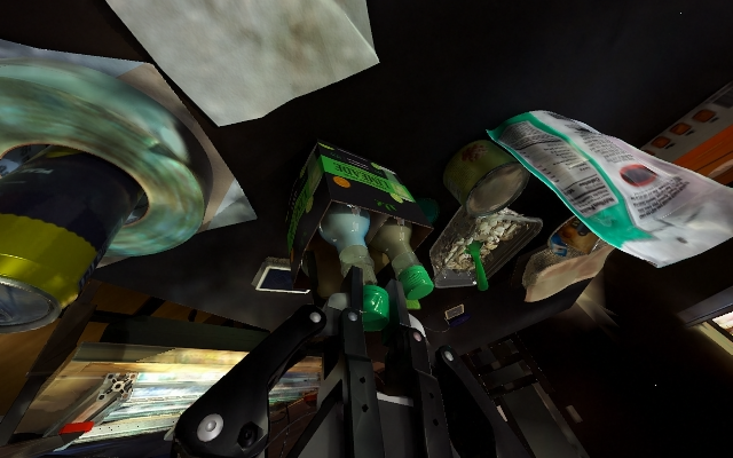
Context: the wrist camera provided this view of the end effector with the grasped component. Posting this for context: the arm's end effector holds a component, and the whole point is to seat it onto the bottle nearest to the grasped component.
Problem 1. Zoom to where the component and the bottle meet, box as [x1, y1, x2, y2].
[300, 250, 420, 370]
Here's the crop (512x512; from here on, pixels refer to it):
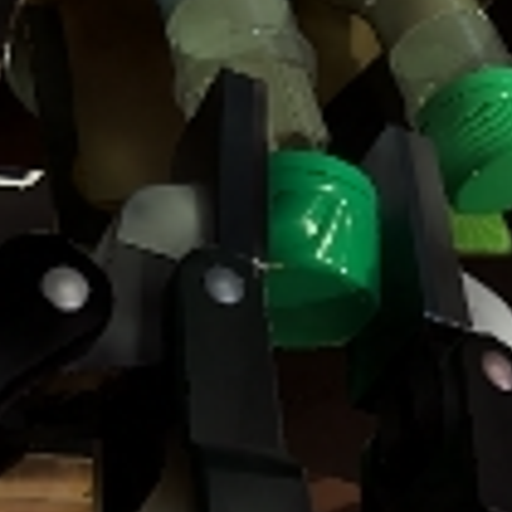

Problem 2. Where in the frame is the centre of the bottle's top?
[271, 162]

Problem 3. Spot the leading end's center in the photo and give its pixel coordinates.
[296, 197]

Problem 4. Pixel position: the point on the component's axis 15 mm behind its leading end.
[291, 287]

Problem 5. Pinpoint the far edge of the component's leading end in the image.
[306, 241]

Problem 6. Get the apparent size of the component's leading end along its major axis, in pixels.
159 px

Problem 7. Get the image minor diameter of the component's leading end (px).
91 px

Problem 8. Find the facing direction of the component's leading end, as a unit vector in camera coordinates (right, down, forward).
[0.06, -0.64, 0.76]

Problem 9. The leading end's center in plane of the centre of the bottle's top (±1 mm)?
no

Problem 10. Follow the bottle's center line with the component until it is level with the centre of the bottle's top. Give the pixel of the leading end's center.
[280, 147]

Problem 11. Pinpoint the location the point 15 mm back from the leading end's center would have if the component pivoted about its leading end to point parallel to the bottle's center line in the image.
[325, 288]

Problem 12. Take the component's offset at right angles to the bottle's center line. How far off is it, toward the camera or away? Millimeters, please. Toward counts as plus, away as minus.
+4.0 mm

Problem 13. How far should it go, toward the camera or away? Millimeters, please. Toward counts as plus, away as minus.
-4.0 mm

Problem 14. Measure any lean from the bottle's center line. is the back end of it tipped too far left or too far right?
left

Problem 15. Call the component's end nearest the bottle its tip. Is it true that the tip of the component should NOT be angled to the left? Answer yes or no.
no

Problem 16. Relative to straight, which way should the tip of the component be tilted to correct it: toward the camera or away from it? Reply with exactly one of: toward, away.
toward

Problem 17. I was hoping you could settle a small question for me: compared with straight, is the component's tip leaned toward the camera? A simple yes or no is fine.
No
